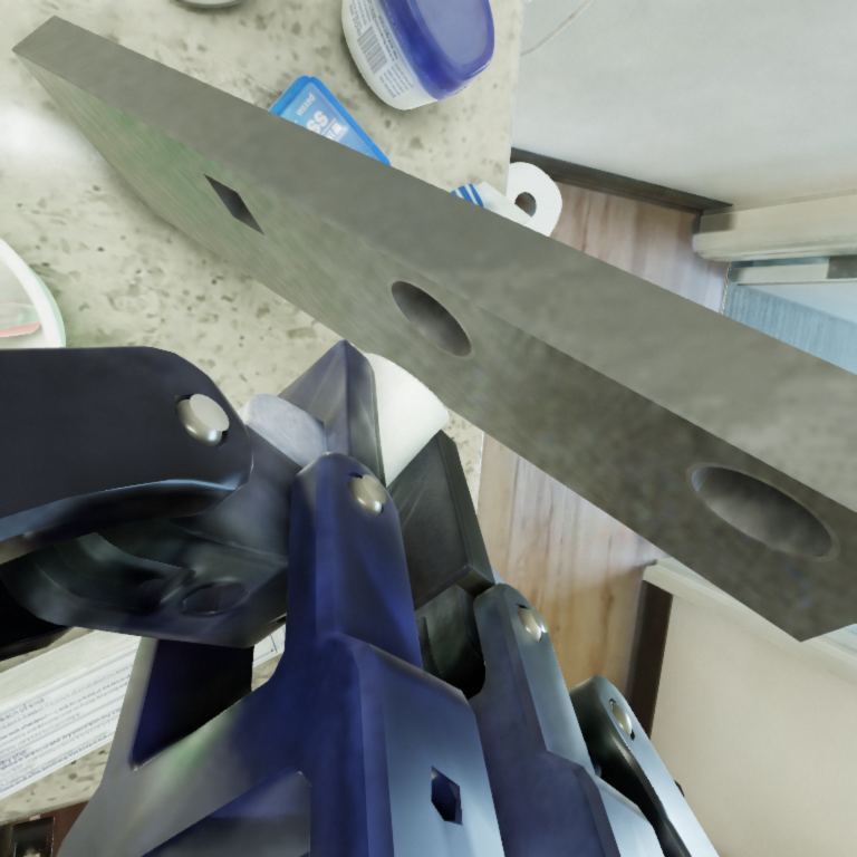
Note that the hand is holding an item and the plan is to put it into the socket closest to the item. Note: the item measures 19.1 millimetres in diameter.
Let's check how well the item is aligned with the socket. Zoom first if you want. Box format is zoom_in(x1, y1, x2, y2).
zoom_in(320, 230, 580, 490)
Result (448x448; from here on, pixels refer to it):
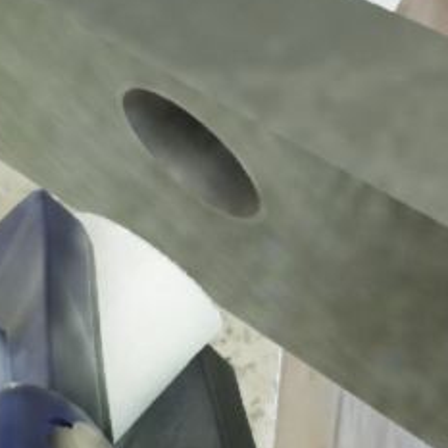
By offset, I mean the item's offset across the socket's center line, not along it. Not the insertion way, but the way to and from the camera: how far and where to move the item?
6 mm farther from the camera
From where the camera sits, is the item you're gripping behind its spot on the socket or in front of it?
In front
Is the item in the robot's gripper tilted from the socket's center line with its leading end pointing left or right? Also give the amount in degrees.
4 deg left
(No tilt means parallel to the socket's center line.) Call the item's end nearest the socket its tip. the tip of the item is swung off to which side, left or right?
left
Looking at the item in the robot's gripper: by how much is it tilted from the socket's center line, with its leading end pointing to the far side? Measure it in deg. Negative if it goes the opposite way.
-1
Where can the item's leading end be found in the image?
(149, 268)
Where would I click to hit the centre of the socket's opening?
(190, 155)
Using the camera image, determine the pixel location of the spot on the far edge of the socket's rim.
(173, 177)
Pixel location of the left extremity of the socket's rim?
(123, 94)
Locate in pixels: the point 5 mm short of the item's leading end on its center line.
(120, 306)
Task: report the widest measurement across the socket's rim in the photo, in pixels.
179
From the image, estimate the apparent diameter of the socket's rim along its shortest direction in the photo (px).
59
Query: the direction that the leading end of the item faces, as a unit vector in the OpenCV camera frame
[0.59, -0.79, 0.18]
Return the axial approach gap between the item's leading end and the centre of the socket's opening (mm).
14
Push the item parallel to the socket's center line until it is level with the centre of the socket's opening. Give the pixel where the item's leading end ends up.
(235, 172)
